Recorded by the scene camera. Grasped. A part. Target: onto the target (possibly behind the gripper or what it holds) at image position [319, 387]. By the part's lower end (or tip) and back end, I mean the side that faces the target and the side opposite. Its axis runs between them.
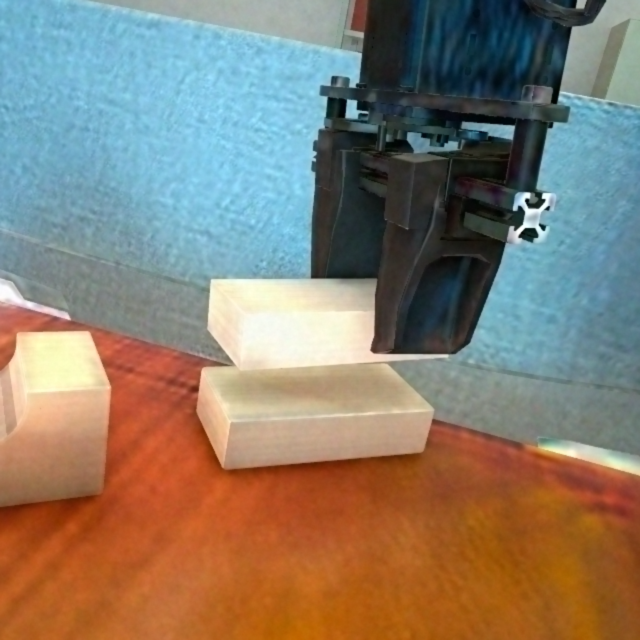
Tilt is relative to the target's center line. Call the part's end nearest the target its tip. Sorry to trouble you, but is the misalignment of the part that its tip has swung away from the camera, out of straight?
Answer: No

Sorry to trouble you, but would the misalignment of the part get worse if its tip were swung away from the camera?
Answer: No

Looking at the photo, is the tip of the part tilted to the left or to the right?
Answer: To the right.

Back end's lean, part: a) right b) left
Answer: b

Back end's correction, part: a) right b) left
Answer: a
